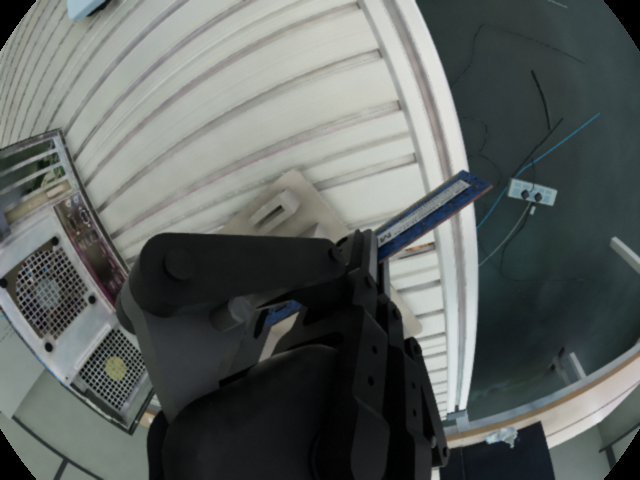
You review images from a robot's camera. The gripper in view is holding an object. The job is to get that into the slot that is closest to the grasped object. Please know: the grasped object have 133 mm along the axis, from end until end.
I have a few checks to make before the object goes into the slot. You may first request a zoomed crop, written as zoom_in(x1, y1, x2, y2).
zoom_in(120, 140, 410, 430)
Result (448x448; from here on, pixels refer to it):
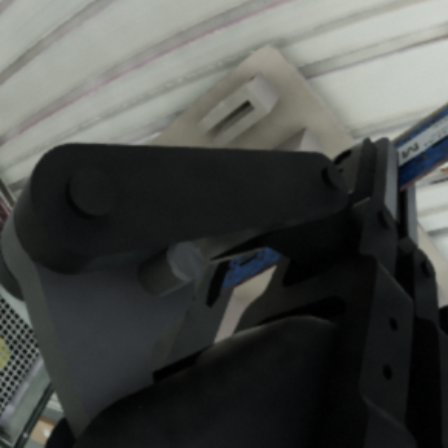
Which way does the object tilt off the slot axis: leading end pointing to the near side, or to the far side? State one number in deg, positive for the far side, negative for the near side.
-3.4
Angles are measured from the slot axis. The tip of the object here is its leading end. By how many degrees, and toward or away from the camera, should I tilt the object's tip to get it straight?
3.4 degrees, away from the camera.
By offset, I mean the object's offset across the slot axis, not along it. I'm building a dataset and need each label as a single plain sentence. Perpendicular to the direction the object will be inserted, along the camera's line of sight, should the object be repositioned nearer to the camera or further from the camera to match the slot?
It should be repositioned further from the camera.
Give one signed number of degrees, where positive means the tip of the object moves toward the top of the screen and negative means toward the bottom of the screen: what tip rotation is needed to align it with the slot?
3.4
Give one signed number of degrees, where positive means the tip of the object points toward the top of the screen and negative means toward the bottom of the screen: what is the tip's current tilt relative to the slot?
-3.4
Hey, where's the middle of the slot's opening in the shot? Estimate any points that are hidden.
(220, 277)
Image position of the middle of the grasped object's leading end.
(230, 265)
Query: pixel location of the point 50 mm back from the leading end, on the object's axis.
(334, 202)
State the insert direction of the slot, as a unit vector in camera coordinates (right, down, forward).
[-0.78, 0.49, 0.40]
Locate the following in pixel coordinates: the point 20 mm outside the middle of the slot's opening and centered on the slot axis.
(251, 262)
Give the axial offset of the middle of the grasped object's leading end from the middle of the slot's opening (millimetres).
19.9 mm
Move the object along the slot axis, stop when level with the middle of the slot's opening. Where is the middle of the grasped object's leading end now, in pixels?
(198, 281)
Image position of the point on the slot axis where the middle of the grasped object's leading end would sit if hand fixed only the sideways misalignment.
(251, 262)
